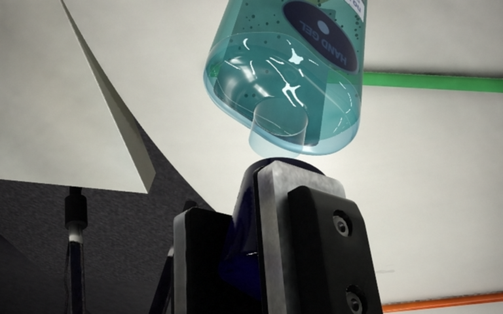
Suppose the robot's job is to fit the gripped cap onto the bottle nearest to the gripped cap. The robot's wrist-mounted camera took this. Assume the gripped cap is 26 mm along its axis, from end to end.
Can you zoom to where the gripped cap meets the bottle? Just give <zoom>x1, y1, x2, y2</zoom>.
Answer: <zoom>210, 50, 410, 250</zoom>
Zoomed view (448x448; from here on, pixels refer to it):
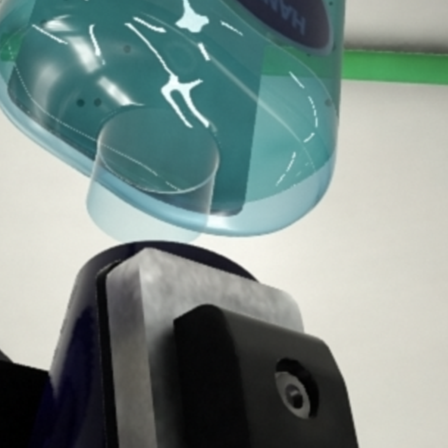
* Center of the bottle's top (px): (160, 150)
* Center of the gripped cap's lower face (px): (172, 304)
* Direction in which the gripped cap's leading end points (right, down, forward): [0.19, -0.75, 0.63]
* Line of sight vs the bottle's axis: 47°
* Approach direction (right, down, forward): [0.18, -0.76, 0.62]

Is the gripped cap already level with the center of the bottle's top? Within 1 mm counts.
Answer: No
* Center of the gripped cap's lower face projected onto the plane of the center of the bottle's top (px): (200, 145)

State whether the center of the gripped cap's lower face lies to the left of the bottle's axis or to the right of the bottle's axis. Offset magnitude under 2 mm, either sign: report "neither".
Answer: Right

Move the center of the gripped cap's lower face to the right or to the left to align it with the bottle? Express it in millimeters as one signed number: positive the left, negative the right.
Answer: 4.8

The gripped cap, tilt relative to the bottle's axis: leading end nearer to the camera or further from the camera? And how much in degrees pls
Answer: 1° further

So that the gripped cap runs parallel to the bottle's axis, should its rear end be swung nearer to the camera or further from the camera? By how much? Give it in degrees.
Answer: 1° further

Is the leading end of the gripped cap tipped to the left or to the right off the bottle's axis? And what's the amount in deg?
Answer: 1° right

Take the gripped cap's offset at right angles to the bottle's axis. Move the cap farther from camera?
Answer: Yes
